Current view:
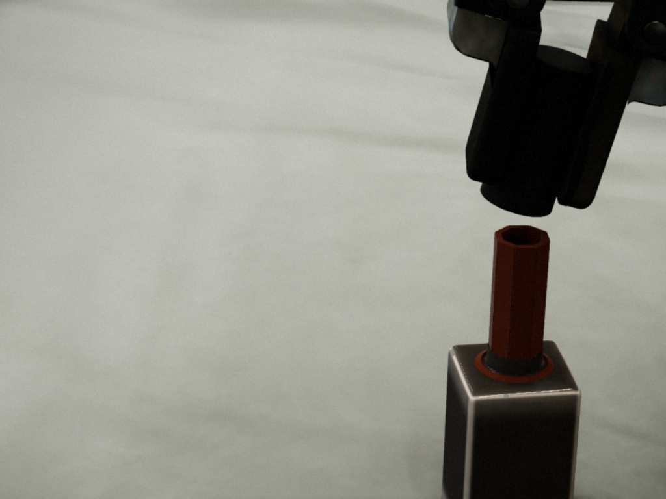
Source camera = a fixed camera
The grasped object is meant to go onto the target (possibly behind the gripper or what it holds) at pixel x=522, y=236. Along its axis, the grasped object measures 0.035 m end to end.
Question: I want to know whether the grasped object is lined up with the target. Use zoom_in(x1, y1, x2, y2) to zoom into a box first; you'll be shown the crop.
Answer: zoom_in(370, 0, 660, 290)
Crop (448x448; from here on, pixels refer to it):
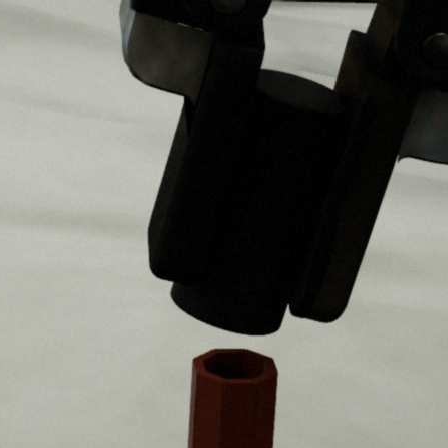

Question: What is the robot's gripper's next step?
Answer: Tilt the grasped object's back end 14° to the left and 4° toward the viewer, pivoting on its lower end. Move the grasped object 1.9 mm to the right and 4.4 mm toward the viewer. Then slide it straight on.

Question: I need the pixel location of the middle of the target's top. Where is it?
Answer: [234, 365]

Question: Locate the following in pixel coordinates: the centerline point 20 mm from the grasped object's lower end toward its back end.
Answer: [265, 186]

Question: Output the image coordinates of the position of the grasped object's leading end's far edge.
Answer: [225, 291]

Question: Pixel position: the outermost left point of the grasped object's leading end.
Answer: [169, 294]

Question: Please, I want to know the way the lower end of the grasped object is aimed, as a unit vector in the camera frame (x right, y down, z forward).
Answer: [-0.26, 0.89, 0.38]

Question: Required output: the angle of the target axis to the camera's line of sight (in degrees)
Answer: 65°
